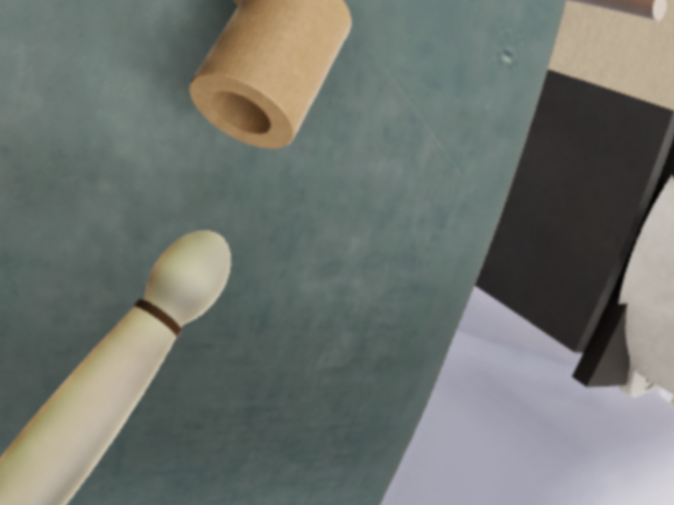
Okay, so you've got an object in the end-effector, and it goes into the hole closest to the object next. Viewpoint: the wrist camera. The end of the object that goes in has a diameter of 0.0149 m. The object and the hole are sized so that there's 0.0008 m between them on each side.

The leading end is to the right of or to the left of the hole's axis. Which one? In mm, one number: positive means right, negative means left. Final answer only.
10
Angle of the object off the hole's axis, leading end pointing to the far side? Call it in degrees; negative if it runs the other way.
-2
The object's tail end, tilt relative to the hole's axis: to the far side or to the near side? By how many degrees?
Far side, 2 degrees
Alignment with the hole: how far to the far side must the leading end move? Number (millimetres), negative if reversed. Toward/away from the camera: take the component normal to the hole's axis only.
10
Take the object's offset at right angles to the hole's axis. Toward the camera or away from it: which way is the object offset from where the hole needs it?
Toward
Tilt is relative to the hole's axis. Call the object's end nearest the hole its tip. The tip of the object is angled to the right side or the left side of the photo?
It is angled to the right side.
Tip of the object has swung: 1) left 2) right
2
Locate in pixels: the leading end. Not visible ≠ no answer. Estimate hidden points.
[219, 235]
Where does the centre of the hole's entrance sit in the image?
[240, 113]
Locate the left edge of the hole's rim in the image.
[211, 96]
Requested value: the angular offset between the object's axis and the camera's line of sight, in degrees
73 degrees
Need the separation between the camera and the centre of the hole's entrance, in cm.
18.5 cm
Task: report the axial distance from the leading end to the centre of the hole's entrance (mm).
33 mm
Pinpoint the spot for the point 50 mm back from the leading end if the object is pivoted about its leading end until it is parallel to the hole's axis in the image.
[102, 440]
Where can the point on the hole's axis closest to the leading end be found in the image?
[174, 226]
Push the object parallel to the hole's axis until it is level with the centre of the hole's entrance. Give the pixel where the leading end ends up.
[285, 116]
